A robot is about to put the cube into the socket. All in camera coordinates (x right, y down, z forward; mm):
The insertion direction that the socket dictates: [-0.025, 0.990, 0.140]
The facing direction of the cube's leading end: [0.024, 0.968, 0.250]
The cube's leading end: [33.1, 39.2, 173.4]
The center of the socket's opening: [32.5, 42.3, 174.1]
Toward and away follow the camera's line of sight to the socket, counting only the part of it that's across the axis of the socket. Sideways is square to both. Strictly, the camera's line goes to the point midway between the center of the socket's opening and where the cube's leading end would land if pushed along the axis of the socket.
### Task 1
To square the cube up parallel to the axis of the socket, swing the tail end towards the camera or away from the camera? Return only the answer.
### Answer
away
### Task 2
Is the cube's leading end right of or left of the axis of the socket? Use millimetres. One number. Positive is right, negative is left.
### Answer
0.5
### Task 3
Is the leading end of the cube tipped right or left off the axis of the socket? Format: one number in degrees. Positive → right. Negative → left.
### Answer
1
